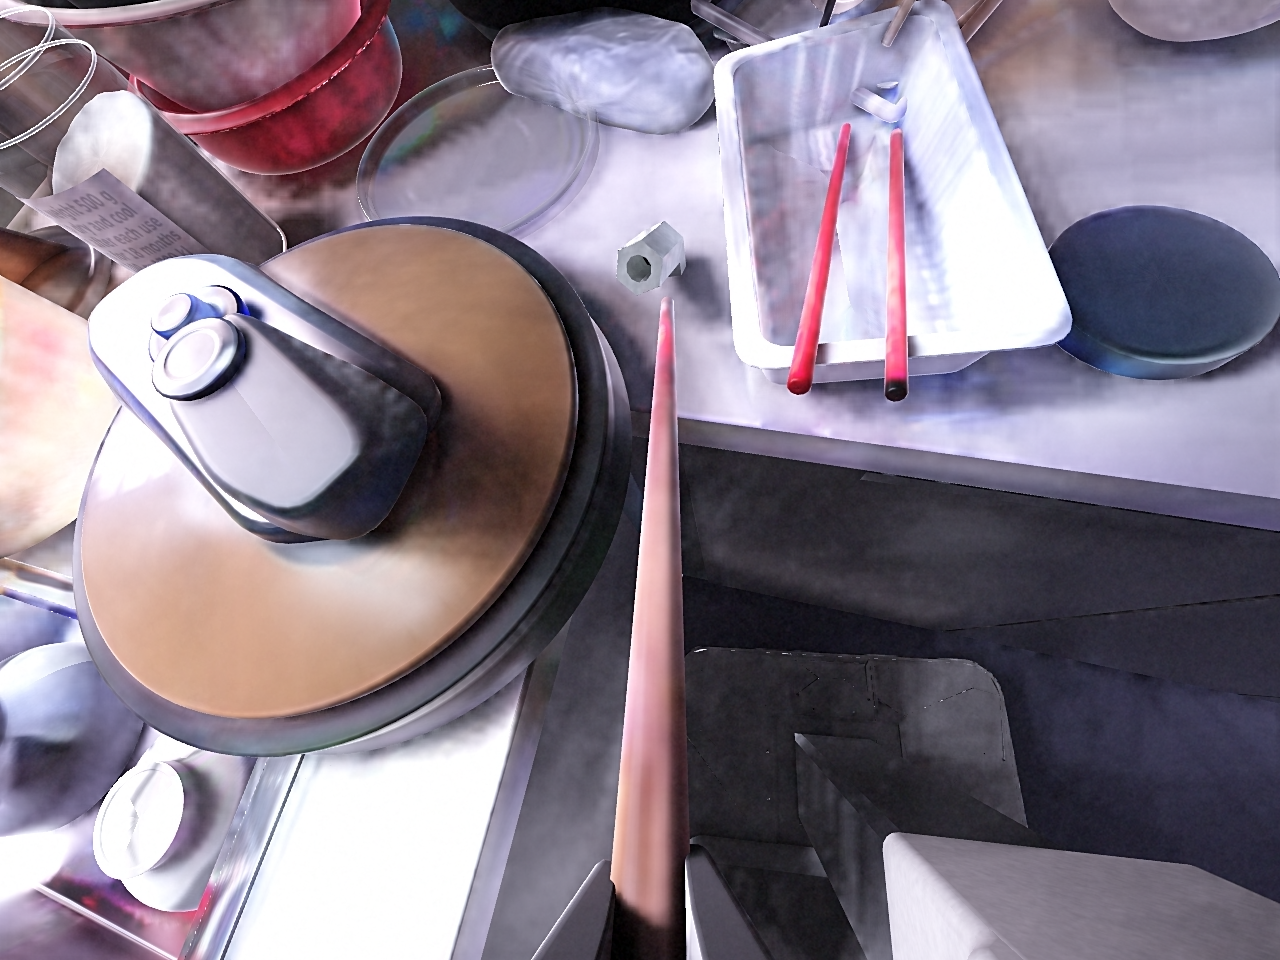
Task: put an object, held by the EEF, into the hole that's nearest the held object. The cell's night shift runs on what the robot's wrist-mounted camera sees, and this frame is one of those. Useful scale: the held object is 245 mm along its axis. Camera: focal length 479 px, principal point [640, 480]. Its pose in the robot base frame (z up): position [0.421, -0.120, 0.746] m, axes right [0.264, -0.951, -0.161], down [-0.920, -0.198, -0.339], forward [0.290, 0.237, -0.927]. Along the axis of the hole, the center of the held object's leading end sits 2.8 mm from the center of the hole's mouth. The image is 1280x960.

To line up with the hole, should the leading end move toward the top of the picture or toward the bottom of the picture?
up

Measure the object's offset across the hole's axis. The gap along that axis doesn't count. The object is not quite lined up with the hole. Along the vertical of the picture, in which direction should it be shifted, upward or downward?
Upward

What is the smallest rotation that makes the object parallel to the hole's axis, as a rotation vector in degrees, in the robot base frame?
[-7, 1, -10]

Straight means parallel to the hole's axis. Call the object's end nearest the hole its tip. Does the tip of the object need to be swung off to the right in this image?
Yes.

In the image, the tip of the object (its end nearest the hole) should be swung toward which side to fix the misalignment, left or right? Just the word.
right

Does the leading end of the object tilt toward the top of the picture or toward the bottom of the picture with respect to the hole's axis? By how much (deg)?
up, 1°

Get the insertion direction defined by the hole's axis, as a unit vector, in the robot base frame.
[0.84, 0.04, -0.55]

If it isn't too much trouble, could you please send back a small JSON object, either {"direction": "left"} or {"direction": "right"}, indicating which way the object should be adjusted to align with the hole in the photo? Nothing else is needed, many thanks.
{"direction": "left"}
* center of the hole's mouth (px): [638, 268]
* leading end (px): [667, 302]
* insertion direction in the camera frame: [0.27, -0.59, 0.76]
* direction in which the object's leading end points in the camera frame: [0.05, -0.62, 0.78]
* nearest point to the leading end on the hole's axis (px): [637, 270]
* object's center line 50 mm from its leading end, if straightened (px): [640, 339]
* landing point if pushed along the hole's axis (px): [668, 300]
